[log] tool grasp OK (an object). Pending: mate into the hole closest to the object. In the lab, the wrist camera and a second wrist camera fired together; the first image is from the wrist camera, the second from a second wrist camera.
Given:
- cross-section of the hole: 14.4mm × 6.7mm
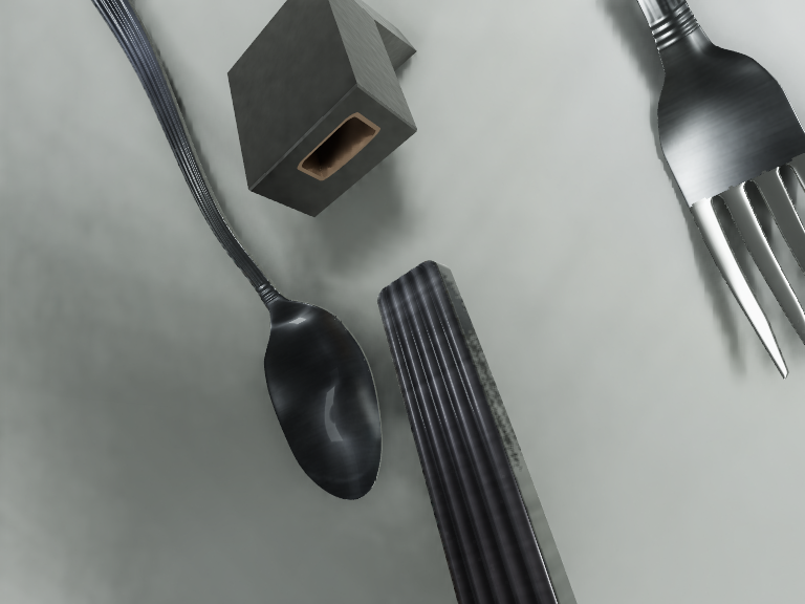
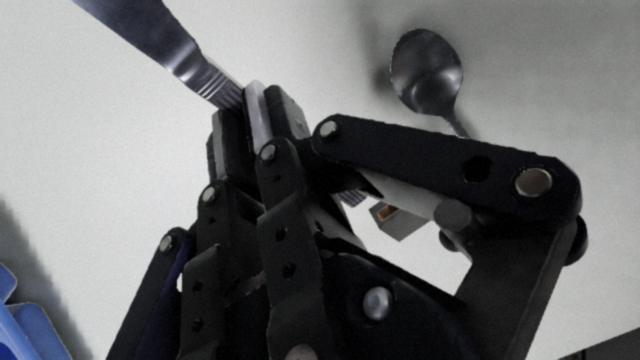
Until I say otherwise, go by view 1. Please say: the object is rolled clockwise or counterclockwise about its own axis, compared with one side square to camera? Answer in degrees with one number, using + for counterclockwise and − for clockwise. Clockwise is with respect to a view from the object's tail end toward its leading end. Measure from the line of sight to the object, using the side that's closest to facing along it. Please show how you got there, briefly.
Across its leading end, its midline runs from (382, 296) to (441, 258)
Square to the camera, that would run from (373, 290) to (448, 266)
So it's rolled about 32° counterclockwise
Final answer: 32
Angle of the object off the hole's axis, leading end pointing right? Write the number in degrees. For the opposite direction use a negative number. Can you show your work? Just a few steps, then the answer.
Leading end at (410, 278)
30 mm back along its center line: (477, 488)
If it were straight, that would be at (479, 487)
The difference has a component of 2.7 px left
At about 8.17 px/mm, that's 2.7 / 8.17 = 0.3 mm
Its tail end leans asin(0.3 / 30) = 1° that way, so its leading end points right
Final answer: 1
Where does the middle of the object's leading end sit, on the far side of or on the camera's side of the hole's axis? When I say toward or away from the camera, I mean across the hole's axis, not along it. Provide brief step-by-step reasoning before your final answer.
View 1: leading end at (410, 278), hole at (338, 149)
View 2: leading end at (358, 200), hole at (389, 210)
Let g be the gap along the axis, d the offset away from view 1's camera, and s the offset to the right in view 1
s ≈ 5.0 mm
In view 1 it looks 20.1 mm out along the axis: 0.73 g + 0.69 d - 0.03 s = 20.1
In view 2 it looks 6.4 mm across the axis (down is positive): -0.76 d + 0.65 s = 6.4
Solving: g = 31.7 mm, d = -4.1 mm
Final answer: camera's side
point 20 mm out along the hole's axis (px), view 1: (364, 238)
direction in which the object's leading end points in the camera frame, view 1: [-0.26, -0.88, 0.40]
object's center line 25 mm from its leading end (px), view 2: (337, 183)
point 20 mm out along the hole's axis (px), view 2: (375, 199)
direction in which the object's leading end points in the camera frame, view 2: [0.53, 0.40, 0.75]
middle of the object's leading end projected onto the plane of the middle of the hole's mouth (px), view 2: (381, 216)
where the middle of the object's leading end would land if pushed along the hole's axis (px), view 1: (359, 124)
